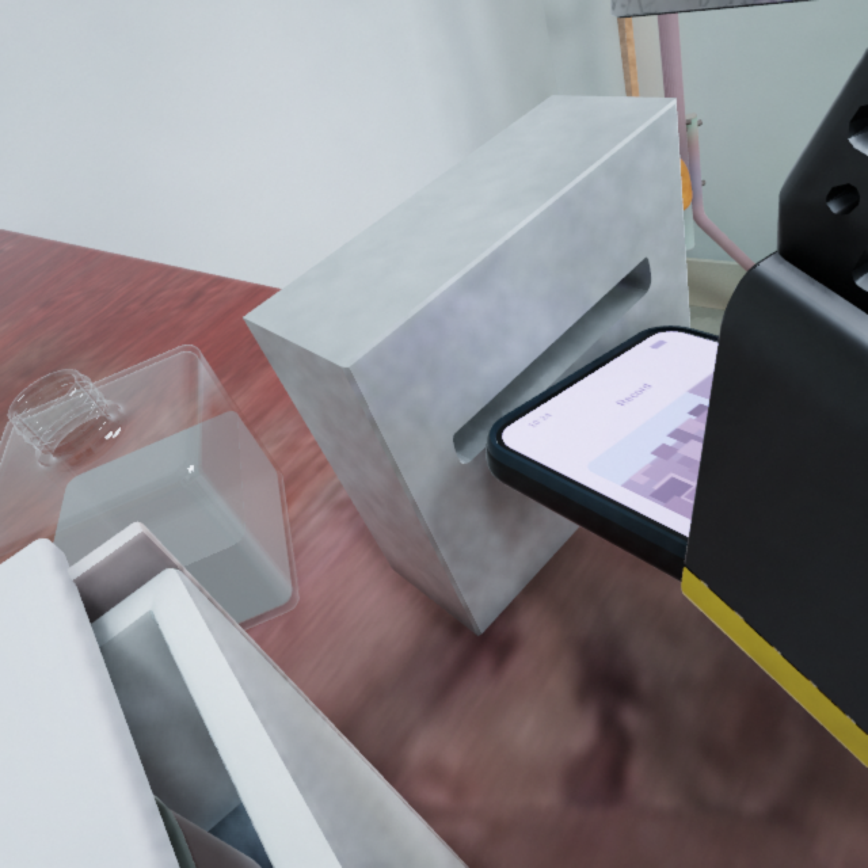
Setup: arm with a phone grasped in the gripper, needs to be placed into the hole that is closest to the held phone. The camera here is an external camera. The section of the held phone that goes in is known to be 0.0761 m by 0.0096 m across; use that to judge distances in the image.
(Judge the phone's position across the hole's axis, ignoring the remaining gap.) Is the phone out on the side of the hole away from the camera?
Yes
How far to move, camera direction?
7 mm toward the camera.
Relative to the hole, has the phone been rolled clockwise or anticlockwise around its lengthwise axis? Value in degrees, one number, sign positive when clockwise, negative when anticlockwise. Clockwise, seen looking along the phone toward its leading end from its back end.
14
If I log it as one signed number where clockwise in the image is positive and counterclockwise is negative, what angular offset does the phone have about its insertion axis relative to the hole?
14°
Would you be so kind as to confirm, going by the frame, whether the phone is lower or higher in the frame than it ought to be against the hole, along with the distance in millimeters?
Lower, 6 mm
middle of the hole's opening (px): (561, 355)
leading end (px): (572, 385)
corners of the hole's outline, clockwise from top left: (450, 437), (648, 254), (652, 287), (462, 468)
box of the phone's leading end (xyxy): [481, 324, 647, 456]
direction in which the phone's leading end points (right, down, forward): [-0.66, -0.36, 0.67]
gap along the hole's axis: 2 mm
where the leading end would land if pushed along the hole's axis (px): (566, 383)
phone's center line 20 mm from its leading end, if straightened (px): (639, 410)
